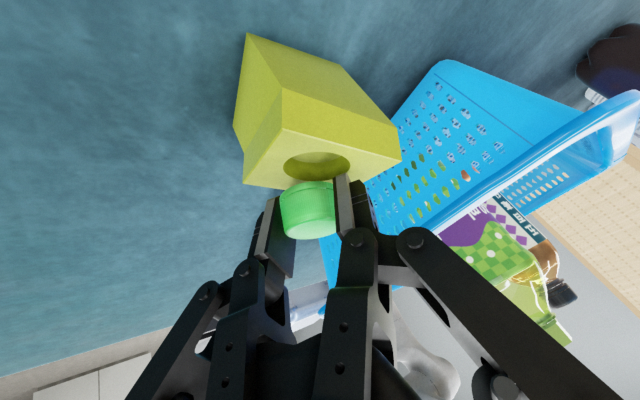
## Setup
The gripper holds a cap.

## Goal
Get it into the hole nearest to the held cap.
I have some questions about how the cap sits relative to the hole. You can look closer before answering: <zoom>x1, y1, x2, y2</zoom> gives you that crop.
<zoom>230, 120, 370, 260</zoom>
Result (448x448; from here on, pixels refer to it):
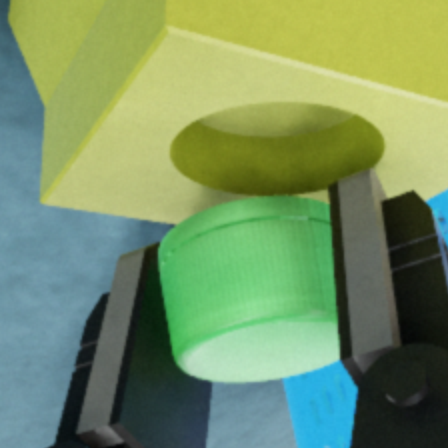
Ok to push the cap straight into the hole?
Not yet. Swing the cap's back end 7 deg left and 7 deg away from the camera, pivoting on its leading end. Move the cap 3.9 mm right and 10.4 mm towards the camera. Then push it straight in.
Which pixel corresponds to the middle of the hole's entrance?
(277, 154)
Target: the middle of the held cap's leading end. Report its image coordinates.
(255, 243)
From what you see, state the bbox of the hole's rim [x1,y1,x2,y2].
[169, 102, 384, 195]
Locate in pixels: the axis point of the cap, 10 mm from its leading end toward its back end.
(264, 301)
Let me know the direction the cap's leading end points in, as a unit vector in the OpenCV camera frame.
[-0.16, -0.89, 0.42]
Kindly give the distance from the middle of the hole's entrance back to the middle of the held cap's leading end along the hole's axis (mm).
10.4
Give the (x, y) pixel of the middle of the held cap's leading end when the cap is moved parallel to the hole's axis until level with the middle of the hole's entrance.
(253, 183)
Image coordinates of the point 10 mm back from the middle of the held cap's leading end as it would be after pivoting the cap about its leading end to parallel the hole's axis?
(257, 305)
